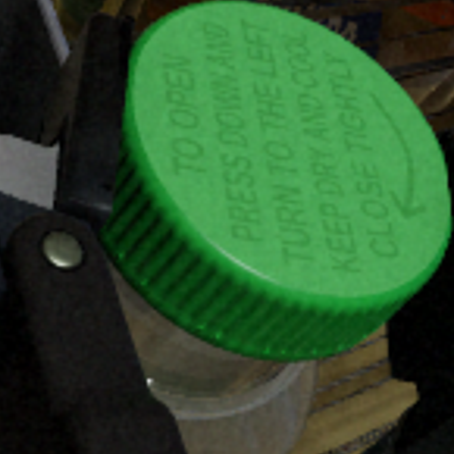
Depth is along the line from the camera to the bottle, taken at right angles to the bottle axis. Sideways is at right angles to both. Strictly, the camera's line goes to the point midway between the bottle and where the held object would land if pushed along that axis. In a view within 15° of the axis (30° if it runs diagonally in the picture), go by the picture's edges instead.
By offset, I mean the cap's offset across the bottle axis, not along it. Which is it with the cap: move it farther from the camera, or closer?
Move it farther from the camera, 2.2 mm.

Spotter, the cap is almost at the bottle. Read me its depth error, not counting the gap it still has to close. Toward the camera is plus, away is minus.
+2.2 mm

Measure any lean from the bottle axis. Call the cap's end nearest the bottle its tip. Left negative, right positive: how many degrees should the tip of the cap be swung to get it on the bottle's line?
4°
